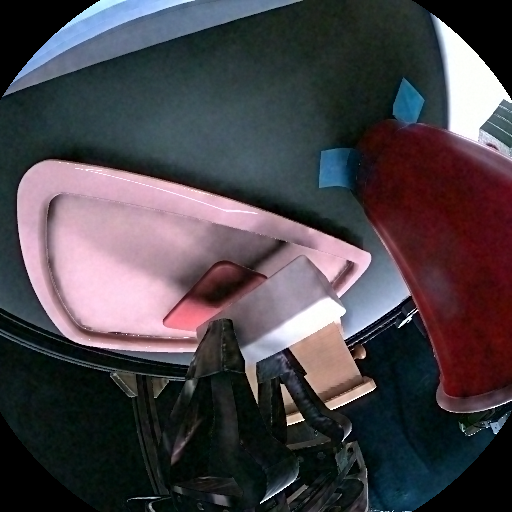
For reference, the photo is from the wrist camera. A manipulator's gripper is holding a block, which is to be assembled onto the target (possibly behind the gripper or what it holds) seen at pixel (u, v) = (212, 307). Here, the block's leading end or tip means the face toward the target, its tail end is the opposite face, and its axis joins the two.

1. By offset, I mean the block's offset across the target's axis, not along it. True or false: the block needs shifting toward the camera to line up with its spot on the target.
False
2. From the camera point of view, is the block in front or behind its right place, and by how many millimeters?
In front, 22.1 mm
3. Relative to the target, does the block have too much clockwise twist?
Yes.
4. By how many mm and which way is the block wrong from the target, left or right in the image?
27.1 mm right
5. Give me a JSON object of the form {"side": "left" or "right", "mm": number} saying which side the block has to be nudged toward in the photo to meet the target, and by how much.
{"side": "left", "mm": 27.1}
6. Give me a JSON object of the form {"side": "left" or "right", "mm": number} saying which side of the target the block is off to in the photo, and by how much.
{"side": "right", "mm": 27.1}
